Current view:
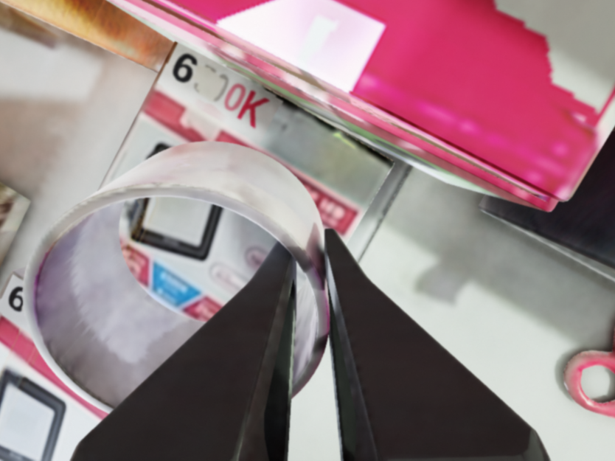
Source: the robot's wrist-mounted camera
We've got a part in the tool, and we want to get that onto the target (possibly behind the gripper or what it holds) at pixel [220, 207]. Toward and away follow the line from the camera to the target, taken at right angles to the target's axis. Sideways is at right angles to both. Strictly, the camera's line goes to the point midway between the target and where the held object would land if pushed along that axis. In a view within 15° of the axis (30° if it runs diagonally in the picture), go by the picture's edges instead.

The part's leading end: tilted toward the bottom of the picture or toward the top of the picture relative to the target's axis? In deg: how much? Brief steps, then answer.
Leading end at (218, 243)
30 mm back along its center line: (194, 293)
If it were straight, that would be at (179, 265)
The difference has a component of 32.4 px toward the bottom of the picture
At about 3.38 px/mm, that's 32.4 / 3.38 = 9.6 mm
Its back end leans asin(9.6 / 30) = 19° that way, so its leading end points toward the top of the picture
=> 19° up
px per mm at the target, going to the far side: 2.3
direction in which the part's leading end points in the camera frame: [-0.01, -0.32, 0.95]
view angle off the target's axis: 23°
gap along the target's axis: 16.6 mm
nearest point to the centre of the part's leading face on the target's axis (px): (203, 212)
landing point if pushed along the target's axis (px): (234, 235)
